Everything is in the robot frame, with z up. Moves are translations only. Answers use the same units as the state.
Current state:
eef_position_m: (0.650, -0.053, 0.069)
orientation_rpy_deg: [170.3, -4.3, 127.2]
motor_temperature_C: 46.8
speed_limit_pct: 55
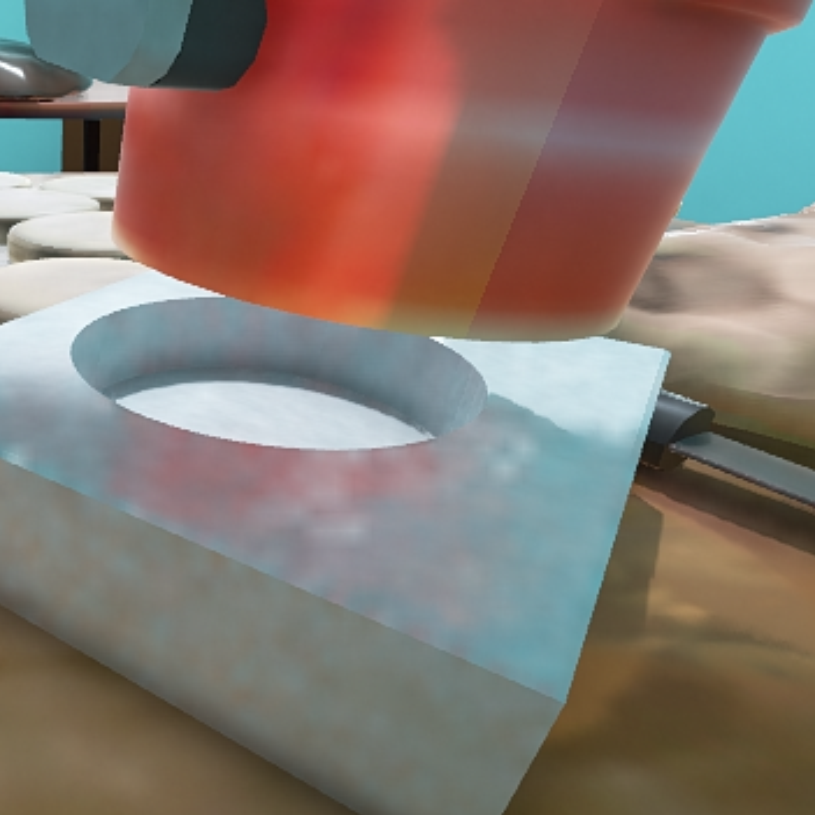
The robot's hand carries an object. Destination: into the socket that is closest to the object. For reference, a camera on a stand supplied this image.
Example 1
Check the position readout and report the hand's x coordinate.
0.650
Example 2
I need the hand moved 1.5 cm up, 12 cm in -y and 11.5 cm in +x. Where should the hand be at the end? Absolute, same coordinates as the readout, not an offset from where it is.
(0.765, -0.173, 0.084)
